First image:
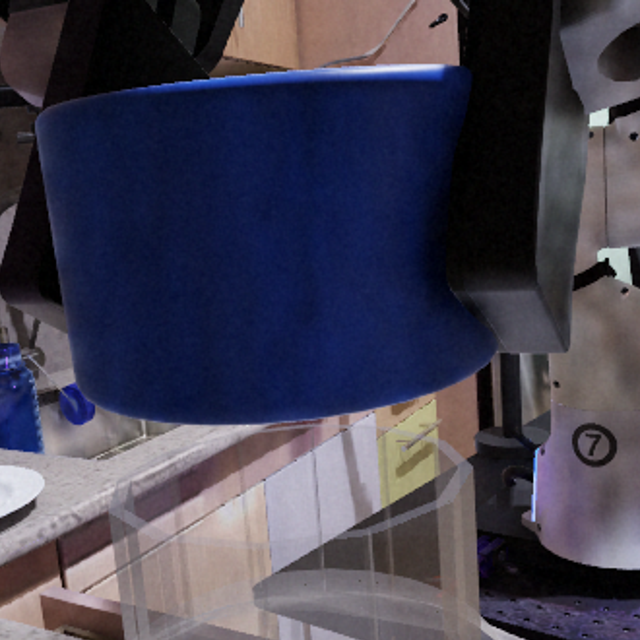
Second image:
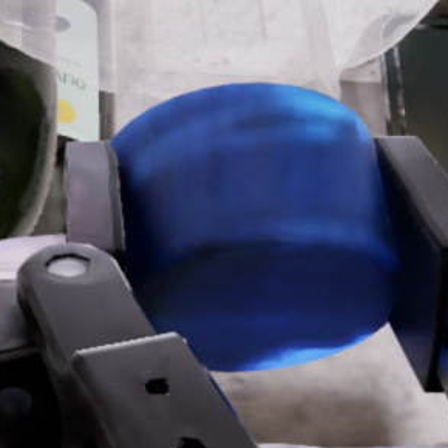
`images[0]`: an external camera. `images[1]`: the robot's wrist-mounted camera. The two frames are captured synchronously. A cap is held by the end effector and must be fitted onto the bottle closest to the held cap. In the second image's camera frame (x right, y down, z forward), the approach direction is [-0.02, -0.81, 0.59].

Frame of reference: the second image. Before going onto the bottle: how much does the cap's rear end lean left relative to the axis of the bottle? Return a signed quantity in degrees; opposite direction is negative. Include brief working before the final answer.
Leading end at (234, 162)
20 mm back along its center line: (248, 276)
If it were straight, that would be at (247, 272)
The difference has a component of 0.1 px right
At about 6.98 px/mm, that's 0.1 / 6.98 = 0.0 mm
Its rear end leans asin(0.0 / 20) = 0° that way
=> 0
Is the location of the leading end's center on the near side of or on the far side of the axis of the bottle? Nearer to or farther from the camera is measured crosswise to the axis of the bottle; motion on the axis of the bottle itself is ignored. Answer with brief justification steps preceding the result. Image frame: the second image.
The second image: leading end at (234, 162), bottle at (227, 117)
The first image: leading end at (289, 361), bottle at (290, 473)
Let g be the gap along the axis, d the offset away from the second image's camera, and s the offset to the right in the second image
s ≈ 0.2 mm
In the second image it looks 7.1 mm out along the axis: 0.77 g + 0.63 d = 7.1
In the first image it looks 11.3 mm out along the axis: 0.95 g - 0.31 d - 0.09 s = 11.3
Solving: g = 11.1 mm, d = -2.4 mm
=> near side
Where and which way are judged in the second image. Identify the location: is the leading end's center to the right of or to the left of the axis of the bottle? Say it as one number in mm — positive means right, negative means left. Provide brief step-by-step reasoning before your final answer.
Leading end at (234, 162), bottle at (227, 117)
Gap along the axis ≈ 11.1 mm
Pushed straight on, it lands at (227, 107)
Its miss has a component of 1.3 px right
Scale that way ≈ 6.25 px/mm
Offset = 1.3 / 6.25 = 0.2 mm
=> 0.2
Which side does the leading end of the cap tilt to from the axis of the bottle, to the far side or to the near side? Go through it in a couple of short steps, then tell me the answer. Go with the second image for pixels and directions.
If it were straight, the cap would be seen about 53° from end-on
It's seen about 56° from end-on
Its rear end leans 56 - 53 = 3° to the far side, so its leading end points to the near side
=> near side
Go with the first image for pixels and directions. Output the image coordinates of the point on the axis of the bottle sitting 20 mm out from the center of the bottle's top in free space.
(273, 277)
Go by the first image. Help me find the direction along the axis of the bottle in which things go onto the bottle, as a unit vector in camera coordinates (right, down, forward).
[0.08, 0.98, 0.18]
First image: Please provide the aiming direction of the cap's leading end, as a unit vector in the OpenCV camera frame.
[0.09, 0.97, 0.23]
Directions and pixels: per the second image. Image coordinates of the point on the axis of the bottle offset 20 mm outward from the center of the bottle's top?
(239, 218)
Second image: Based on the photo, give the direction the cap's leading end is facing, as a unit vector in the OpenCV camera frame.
[-0.03, -0.84, 0.54]
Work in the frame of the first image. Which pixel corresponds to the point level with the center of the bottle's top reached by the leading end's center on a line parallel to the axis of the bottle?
(298, 465)
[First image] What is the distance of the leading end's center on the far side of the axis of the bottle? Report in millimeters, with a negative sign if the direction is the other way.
2.3
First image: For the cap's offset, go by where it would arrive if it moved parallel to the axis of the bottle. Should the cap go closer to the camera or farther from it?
Closer
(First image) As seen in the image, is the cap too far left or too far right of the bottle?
Too far right
